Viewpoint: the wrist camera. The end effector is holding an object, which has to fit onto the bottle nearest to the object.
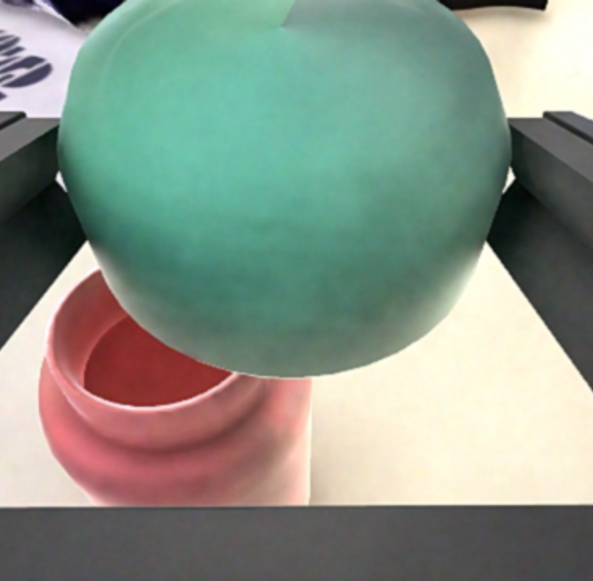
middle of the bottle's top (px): (159, 321)
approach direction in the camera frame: [0.00, 0.64, 0.77]
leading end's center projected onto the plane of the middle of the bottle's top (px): (290, 332)
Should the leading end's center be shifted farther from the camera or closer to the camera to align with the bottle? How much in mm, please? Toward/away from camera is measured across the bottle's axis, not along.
11.0 mm farther
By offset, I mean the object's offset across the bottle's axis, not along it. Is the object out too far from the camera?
No
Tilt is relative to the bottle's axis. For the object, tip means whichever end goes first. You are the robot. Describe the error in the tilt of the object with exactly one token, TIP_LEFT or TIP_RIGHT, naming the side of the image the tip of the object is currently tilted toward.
TIP_RIGHT
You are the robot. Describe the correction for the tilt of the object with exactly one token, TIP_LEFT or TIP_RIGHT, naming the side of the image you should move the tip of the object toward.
TIP_LEFT
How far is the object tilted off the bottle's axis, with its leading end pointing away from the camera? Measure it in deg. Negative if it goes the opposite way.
7.1
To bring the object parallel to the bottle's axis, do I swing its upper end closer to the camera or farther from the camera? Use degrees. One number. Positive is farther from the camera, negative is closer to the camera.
7.1
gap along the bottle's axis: 38.5 mm
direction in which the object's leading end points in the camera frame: [0.00, 0.54, 0.84]
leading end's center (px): (287, 218)
